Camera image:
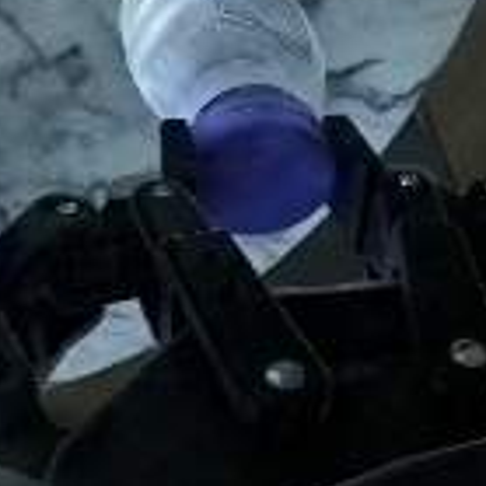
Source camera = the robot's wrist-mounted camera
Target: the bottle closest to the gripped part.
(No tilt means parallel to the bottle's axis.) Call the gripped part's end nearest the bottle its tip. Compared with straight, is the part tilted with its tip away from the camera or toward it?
It's tilted with its tip toward the camera.
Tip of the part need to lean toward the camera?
No
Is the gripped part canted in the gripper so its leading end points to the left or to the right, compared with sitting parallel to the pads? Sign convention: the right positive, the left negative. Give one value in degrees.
0
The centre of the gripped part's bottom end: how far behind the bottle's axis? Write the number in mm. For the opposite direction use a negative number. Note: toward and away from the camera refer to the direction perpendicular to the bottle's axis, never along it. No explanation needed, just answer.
0.0
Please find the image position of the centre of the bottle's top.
[251, 140]
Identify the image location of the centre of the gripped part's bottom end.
[254, 149]
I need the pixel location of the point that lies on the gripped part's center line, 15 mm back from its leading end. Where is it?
[262, 189]
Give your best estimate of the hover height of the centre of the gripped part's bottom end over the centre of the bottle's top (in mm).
4.4 mm
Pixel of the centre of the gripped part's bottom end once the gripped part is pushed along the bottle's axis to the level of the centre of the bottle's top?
[251, 140]
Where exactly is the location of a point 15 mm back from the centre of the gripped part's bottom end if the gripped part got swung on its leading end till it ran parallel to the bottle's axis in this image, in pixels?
[263, 182]
